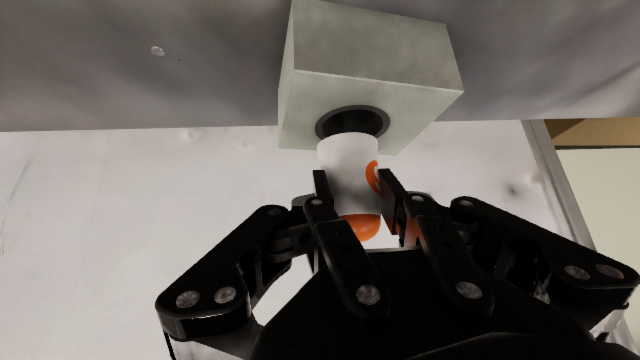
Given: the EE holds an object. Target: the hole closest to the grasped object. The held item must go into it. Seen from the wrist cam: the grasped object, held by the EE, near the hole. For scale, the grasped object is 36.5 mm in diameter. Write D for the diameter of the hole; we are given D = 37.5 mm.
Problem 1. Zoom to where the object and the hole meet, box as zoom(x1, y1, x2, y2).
zoom(260, 50, 450, 240)
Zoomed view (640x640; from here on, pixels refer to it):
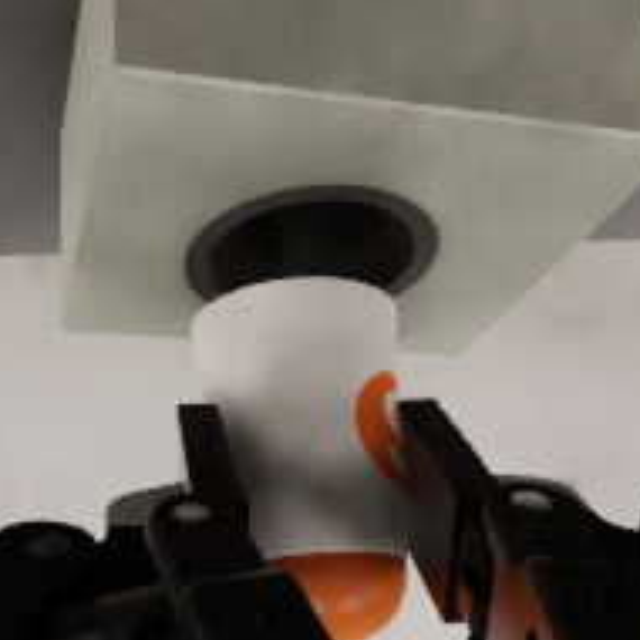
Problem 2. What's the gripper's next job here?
Swing the object's back end 4° nearer to the camera, pivoting on its leading end. Move the object 4 mm to the right and 2 mm nearer to the camera. Then slide it straight in.
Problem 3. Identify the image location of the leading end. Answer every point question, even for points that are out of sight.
(293, 324)
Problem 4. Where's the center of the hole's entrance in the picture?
(310, 261)
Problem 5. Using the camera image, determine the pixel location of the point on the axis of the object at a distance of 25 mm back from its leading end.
(305, 457)
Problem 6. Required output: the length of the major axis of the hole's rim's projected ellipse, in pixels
209
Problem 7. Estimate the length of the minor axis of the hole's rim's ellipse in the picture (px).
109
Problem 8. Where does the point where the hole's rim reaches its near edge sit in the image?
(305, 201)
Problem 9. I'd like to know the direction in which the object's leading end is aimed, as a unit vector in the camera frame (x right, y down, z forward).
[-0.05, -0.95, 0.31]
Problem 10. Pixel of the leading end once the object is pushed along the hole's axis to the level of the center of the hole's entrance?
(288, 269)
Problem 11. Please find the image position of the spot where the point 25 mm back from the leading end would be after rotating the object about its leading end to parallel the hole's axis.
(305, 454)
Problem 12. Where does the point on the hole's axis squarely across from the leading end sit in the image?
(316, 317)
